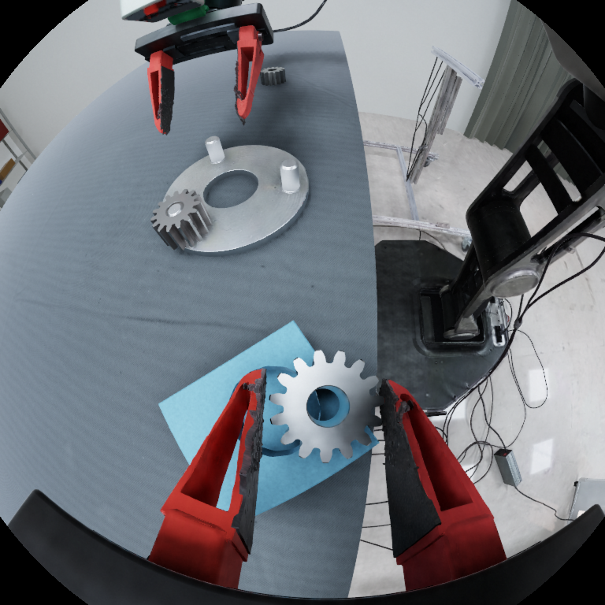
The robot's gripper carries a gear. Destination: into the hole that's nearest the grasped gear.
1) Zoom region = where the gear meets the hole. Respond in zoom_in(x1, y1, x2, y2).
zoom_in(120, 230, 420, 530)
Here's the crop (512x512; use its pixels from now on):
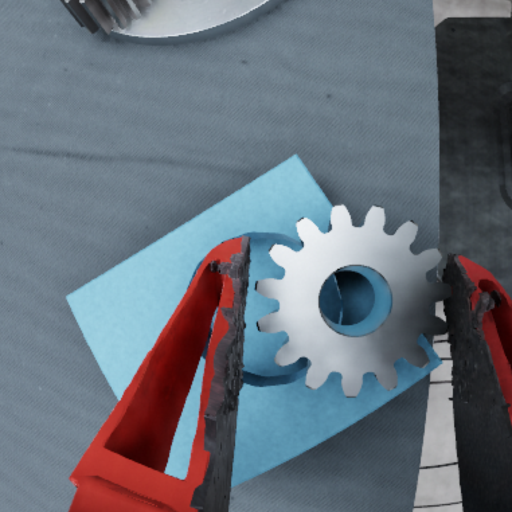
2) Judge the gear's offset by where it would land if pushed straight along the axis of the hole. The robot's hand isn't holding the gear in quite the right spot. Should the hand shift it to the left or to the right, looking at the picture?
It should shift it to the left.
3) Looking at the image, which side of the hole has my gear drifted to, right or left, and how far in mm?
Right, 23.0 mm
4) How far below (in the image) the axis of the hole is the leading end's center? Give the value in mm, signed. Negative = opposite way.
-3.5
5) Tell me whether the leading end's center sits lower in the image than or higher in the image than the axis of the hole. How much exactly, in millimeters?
3.5 mm higher
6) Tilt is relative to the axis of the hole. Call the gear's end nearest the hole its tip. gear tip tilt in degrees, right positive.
-2
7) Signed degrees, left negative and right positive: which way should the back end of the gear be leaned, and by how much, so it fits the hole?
-2°
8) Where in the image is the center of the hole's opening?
[261, 309]
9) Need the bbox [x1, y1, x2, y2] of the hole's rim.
[185, 231, 342, 385]
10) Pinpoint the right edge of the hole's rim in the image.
[343, 310]
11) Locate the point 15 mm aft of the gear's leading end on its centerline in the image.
[351, 299]
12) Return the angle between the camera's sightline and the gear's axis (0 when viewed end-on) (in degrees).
4
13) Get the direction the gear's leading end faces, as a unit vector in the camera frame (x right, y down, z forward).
[0.01, 0.37, 0.93]
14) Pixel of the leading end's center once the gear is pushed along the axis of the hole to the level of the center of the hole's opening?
[346, 297]
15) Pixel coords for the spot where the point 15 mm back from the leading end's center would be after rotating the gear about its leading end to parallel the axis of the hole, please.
[349, 299]
